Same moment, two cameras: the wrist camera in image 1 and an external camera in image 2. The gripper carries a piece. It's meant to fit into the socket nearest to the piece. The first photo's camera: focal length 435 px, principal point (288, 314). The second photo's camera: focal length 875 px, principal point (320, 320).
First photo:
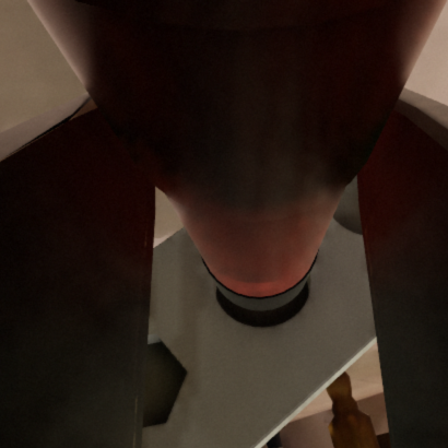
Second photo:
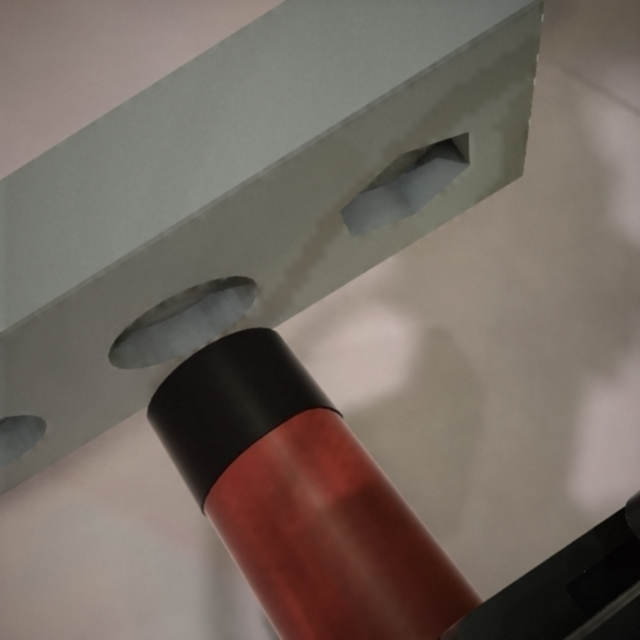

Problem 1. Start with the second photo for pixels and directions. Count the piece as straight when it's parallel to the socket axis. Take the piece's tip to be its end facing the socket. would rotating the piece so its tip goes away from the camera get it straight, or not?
no
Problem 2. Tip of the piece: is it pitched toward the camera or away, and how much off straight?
Away, 9°
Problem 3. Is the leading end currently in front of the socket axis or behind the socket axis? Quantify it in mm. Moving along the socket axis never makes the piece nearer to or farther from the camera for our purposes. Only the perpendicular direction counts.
Behind, 0.4 mm
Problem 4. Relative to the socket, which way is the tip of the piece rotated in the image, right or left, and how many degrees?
Left, 5 degrees
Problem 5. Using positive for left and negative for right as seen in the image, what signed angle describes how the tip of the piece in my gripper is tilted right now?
5°
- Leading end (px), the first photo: (260, 262)
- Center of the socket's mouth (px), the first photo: (262, 281)
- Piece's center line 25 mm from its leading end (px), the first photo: (259, 237)
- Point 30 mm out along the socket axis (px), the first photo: (260, 241)
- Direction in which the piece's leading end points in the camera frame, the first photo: [-0.05, 0.17, 0.98]
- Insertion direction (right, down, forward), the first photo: [-0.04, 0.35, 0.94]
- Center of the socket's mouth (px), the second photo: (185, 324)
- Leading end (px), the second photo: (216, 380)
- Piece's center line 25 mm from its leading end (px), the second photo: (277, 469)
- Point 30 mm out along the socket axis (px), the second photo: (247, 438)
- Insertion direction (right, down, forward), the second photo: [-0.49, -0.83, 0.28]
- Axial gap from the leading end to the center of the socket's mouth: 15.0 mm
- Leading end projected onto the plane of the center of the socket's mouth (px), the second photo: (186, 324)
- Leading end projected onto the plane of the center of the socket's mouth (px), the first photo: (261, 280)
